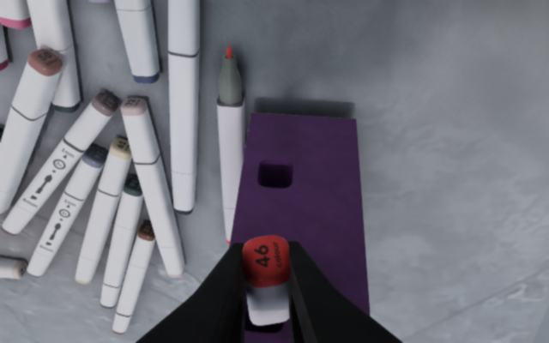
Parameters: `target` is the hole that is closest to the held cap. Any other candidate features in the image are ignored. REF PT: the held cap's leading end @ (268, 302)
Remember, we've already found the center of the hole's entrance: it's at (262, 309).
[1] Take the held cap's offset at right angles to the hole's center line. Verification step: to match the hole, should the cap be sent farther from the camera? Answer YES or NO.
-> YES
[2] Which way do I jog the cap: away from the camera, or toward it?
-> away
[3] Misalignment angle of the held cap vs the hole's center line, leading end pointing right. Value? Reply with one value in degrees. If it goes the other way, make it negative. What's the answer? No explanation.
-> 1
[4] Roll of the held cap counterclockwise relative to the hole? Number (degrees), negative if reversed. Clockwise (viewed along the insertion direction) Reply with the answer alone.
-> 13
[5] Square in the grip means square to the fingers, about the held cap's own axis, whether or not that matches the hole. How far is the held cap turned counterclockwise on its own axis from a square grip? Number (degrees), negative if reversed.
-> 7
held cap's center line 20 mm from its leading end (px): (267, 280)
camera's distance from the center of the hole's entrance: 15.6 cm
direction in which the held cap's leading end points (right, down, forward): [0.00, 0.60, 0.80]
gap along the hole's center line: 14 mm
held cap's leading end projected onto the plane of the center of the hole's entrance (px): (268, 315)
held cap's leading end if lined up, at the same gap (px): (262, 295)
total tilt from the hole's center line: 1°
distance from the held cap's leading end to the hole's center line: 3 mm
